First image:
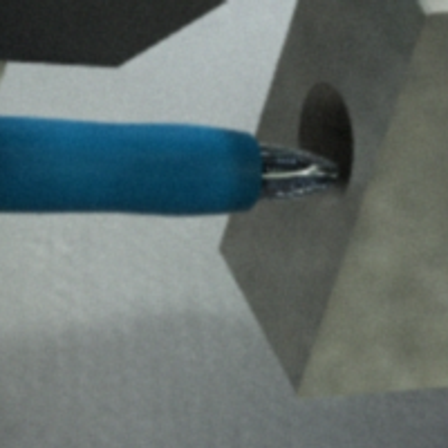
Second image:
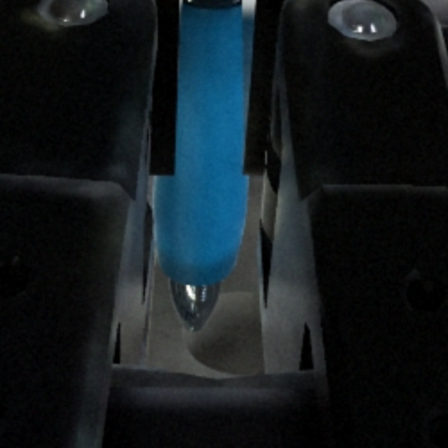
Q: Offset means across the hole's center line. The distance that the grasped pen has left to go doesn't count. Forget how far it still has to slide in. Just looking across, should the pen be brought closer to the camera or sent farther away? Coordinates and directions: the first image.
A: farther away
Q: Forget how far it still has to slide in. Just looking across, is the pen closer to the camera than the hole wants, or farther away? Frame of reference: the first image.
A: closer
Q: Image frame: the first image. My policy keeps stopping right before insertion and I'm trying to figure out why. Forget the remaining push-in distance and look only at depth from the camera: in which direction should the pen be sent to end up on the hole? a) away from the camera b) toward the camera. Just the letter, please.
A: a
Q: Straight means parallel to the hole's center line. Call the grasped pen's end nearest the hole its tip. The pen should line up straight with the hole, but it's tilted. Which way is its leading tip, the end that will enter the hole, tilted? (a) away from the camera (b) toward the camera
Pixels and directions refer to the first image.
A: a
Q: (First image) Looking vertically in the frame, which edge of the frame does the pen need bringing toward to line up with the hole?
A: The top edge
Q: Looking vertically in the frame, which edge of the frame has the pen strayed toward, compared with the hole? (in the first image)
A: The bottom edge
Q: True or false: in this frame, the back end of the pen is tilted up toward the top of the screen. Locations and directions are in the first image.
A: True
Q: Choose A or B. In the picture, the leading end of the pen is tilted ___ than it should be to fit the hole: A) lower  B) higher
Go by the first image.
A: A
